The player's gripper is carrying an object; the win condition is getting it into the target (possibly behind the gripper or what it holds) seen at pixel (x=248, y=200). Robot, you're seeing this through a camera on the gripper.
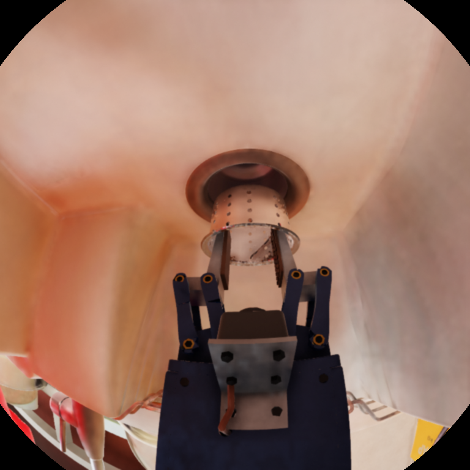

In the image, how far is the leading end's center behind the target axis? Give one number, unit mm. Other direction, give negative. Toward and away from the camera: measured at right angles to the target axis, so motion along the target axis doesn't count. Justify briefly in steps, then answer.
Leading end at (249, 206), target at (248, 200)
Gap along the axis ≈ 5.4 mm
Pushed straight in, it lands at (249, 202)
Its miss has a component of 1.4 px away from the viewer
Scale that way ≈ 0.67 px/mm
Offset = 1.4 / 0.67 = 2.1 mm
=> 2.1

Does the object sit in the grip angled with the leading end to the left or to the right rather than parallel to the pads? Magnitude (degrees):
1 degree right

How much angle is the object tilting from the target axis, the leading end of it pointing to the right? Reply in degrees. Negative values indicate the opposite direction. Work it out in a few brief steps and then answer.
Leading end at (249, 206)
30 mm back along its center line: (250, 236)
If it were straight, that would be at (250, 236)
The difference has a component of 0.1 px to the left
At about 1.22 px/mm, that's 0.1 / 1.22 = 0.1 mm
Its tail end leans asin(0.1 / 30) = 0° that way
=> 0

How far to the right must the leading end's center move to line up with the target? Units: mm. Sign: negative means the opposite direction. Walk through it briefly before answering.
Leading end at (249, 206), target at (248, 200)
Gap along the axis ≈ 5.4 mm
Pushed straight in, it lands at (249, 202)
Its miss has a component of 1.0 px to the right
Scale that way ≈ 1.1 px/mm
Offset = 1.0 / 1.1 = 0.9 mm
=> -0.9

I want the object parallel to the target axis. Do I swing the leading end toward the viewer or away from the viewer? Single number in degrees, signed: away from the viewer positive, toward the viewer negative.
0
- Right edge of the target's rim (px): (297, 199)
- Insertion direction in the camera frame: [0.01, -0.88, 0.47]
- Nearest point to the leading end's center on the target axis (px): (248, 205)
